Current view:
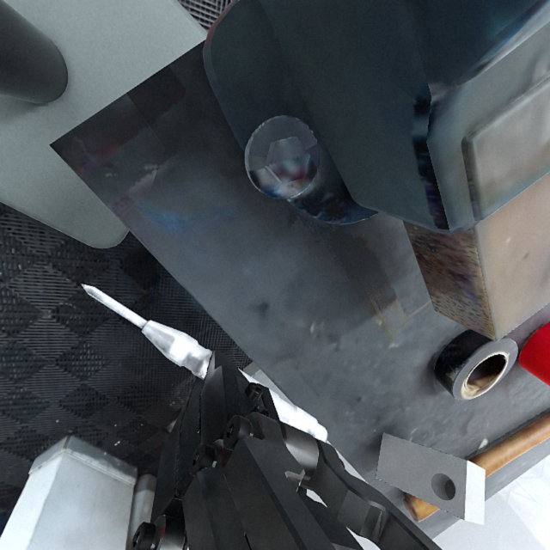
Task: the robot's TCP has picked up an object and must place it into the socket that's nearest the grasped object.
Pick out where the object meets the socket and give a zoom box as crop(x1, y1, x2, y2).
crop(210, 250, 510, 550)
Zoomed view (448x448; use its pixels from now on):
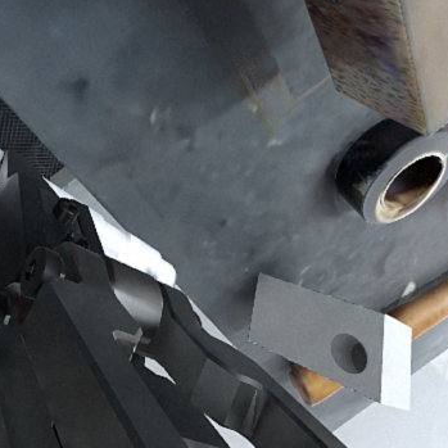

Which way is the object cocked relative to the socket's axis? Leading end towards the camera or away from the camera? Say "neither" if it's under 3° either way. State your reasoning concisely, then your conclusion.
If it were straight, the object would be seen about 38° from end-on
It's seen about 60° from end-on
Its tail end leans 60 - 38 = 22° away from the camera, so its leading end points towards the camera
Answer: Towards

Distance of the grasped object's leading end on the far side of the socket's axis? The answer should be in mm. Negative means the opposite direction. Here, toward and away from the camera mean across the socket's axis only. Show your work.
Leading end at [168, 283], socket at [348, 353]
Gap along the axis ≈ 129.9 mm
Pushed straight in, it lands at [336, 346]
Its miss has a component of 12.7 px away from the camera
Scale that way ≈ 2.5 px/mm
Offset = 12.7 / 2.5 = 5.1 mm
Answer: 5.1

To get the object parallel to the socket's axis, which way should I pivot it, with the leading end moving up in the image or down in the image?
Up
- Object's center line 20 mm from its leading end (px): [117, 250]
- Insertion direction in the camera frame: [0.69, 0.52, 0.50]
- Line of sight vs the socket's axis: 20°
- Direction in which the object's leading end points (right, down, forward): [0.81, 0.57, 0.10]
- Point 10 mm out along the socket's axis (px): [339, 349]
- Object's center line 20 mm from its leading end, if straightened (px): [126, 267]
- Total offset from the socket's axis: 5.1 mm
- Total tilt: 24°
